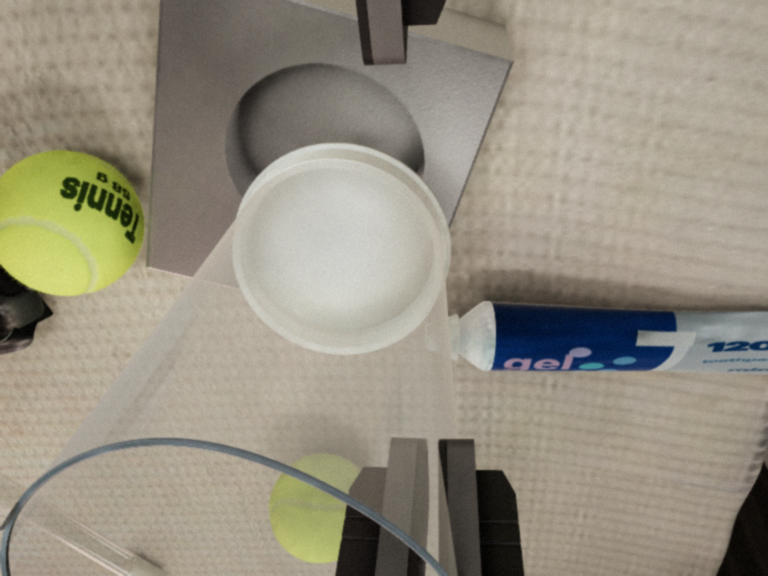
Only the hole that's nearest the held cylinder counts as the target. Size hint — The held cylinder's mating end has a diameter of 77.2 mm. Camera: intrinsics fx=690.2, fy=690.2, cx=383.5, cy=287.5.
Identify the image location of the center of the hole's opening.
[324, 162]
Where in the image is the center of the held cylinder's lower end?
[342, 248]
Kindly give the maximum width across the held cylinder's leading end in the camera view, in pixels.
217
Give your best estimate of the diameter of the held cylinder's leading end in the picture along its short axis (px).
197
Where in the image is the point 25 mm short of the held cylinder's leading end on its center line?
[331, 277]
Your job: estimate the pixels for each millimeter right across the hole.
2.5
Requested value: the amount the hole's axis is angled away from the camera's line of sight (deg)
29
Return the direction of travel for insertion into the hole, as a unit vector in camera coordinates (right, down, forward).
[0.07, -0.61, 0.79]
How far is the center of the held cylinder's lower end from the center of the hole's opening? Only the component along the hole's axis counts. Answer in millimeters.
42.5 mm
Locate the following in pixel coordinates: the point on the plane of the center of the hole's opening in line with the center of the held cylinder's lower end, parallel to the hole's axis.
[354, 188]
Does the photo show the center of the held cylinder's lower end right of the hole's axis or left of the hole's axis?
right
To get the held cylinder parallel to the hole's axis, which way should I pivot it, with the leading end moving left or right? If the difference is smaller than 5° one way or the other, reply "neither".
neither
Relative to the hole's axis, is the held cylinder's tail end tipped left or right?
left
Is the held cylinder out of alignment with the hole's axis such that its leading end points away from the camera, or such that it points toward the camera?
away
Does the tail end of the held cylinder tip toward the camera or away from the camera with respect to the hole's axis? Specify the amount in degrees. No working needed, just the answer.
11° toward
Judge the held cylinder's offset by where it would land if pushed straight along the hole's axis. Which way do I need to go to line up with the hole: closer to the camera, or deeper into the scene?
Closer to the camera.
